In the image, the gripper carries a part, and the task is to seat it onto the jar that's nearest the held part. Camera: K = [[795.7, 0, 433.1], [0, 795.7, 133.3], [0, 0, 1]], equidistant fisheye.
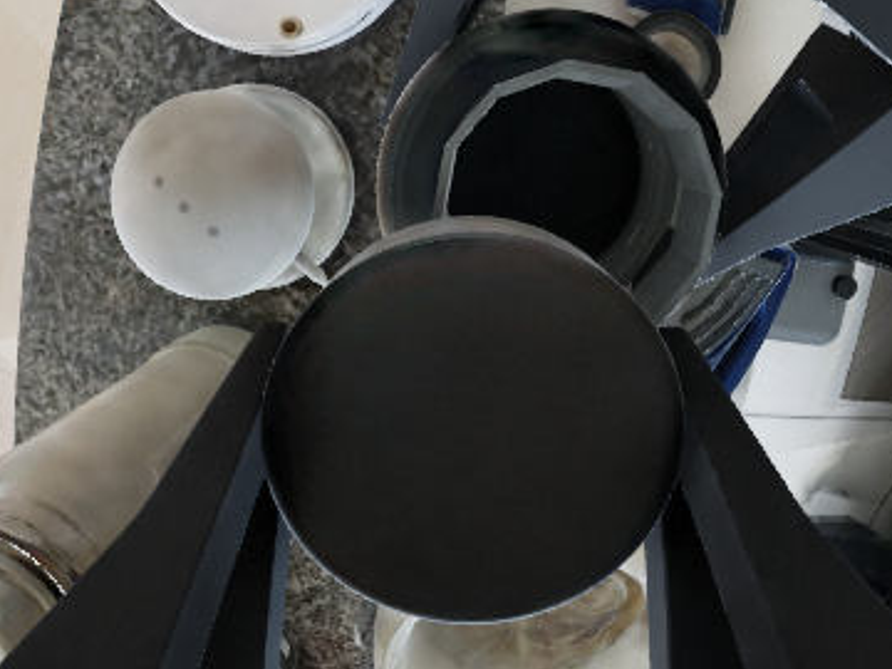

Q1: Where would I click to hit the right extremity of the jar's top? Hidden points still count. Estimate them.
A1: (722, 206)

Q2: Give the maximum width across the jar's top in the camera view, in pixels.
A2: 292

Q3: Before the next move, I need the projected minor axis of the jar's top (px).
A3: 282

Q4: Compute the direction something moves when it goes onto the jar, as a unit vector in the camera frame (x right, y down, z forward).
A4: [0.04, -0.01, 1.00]

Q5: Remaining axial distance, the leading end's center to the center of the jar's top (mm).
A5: Hard to tell from nearly end-on: about 4 to 16 mm. A look from the side would help.

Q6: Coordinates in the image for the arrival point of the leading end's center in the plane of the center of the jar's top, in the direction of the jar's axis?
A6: (471, 371)

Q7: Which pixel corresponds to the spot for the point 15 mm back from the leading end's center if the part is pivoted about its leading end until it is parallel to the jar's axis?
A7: (472, 436)

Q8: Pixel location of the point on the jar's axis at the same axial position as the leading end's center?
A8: (592, 216)

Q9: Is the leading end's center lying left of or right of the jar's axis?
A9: Left

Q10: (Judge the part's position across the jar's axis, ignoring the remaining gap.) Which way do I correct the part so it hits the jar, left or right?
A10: right

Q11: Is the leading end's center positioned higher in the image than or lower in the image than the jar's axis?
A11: Lower
